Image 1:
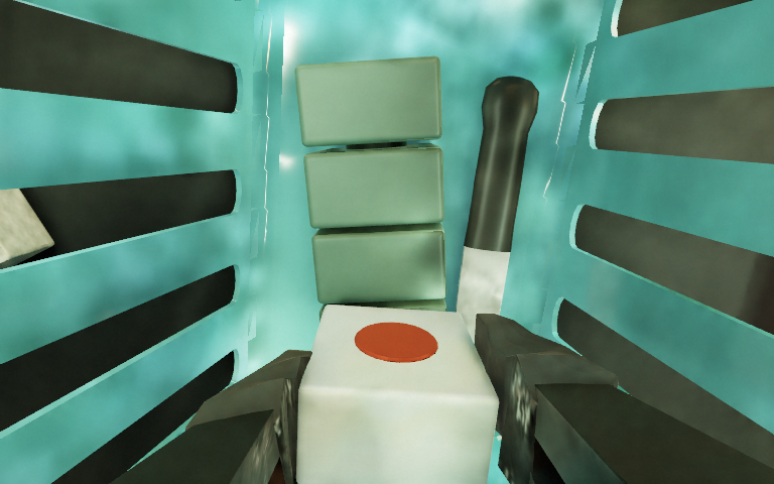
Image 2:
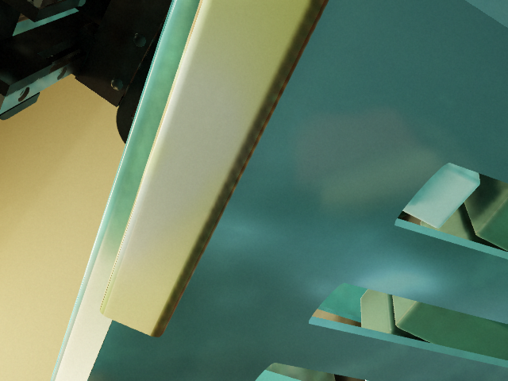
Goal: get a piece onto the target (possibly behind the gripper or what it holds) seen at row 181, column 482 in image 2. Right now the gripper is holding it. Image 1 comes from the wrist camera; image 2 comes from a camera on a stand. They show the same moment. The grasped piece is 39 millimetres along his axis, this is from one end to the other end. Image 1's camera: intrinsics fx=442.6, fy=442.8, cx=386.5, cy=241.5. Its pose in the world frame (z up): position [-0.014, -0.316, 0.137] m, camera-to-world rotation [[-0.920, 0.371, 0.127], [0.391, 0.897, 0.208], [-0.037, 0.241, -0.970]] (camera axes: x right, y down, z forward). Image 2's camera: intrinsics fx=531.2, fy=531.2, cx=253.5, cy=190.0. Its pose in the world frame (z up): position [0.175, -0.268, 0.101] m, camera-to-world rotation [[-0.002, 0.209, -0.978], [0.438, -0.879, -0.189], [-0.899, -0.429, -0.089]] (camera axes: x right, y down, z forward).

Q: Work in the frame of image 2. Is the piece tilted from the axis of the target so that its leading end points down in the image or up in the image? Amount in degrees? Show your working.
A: Leading end at (456, 175)
10 mm back along its center line: (428, 161)
If it were straight, that would be at (428, 161)
The difference has a component of 0.5 px up in the image
At about 3.25 px/mm, that's 0.5 / 3.25 = 0.2 mm
Its rear end leans asin(0.2 / 10) = 1° that way, so its leading end points down in the image
=> Down, 1°

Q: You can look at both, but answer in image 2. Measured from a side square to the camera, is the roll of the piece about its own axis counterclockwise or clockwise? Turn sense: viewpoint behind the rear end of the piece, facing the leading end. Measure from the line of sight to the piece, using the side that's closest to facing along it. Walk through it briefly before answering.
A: Across its leading end, its midline runs from (437, 197) to (477, 151)
Square to the camera, that would run from (439, 203) to (473, 147)
So it's rolled about 27° clockwise
=> Clockwise

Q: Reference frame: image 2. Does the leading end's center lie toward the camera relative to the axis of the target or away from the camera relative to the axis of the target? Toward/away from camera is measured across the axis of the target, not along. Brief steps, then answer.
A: Image 2: leading end at (456, 175), target at (482, 181)
Image 1: leading end at (390, 343), target at (384, 341)
Let g be the gap along the axis, d the offset away from image 2's camera, and s the offset downward in image 2
s ≈ 2.0 mm
In image 2 it looks 7.4 mm out along the axis: 0.9 g + 0.43 d = 7.4
In image 1 it looks 1.7 mm across the axis (right is positive): 0.89 d - 0.46 s = 1.7
Solving: g = 6.8 mm, d = 2.9 mm
=> Away

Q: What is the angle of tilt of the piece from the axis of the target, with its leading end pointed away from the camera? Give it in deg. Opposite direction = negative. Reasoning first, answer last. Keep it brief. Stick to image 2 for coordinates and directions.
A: Leading end at (456, 175)
10 mm back along its center line: (428, 161)
If it were straight, that would be at (428, 161)
The difference has a component of 0.6 px away from the camera
At about 1.13 px/mm, that's 0.6 / 1.13 = 0.5 mm
Its rear end leans asin(0.5 / 10) = 3° that way, so its leading end points toward the camera
=> -3

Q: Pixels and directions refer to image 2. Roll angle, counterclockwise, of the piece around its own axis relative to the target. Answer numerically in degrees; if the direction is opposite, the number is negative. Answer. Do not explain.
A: -7
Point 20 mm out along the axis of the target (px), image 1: (380, 380)
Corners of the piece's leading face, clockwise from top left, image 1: (325, 302), (461, 311), (452, 381), (322, 374)
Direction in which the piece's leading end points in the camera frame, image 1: [-0.02, -0.24, 0.97]
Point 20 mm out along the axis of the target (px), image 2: (426, 152)
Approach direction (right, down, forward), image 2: [0.90, 0.43, 0.09]
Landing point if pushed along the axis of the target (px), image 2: (474, 184)
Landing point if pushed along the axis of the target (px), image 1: (391, 331)
